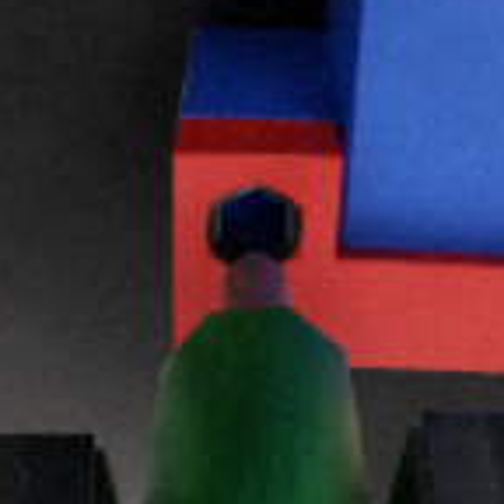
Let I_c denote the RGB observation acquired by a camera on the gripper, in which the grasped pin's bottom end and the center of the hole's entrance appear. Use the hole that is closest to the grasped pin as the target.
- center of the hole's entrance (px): [254, 230]
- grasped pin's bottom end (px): [255, 264]
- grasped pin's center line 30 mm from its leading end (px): [257, 426]
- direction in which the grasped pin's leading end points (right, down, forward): [-0.03, -0.60, 0.80]
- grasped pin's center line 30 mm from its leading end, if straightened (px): [257, 457]
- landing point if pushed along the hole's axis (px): [255, 249]

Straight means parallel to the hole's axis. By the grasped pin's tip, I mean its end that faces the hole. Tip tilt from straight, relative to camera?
5.3° away from the camera.

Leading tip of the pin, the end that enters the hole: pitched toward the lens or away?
Away

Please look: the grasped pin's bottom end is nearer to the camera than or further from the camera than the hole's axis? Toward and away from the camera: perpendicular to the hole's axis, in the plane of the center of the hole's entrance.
further

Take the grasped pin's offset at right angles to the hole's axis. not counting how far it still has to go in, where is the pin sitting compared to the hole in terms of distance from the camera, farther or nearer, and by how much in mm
farther, 2.1 mm
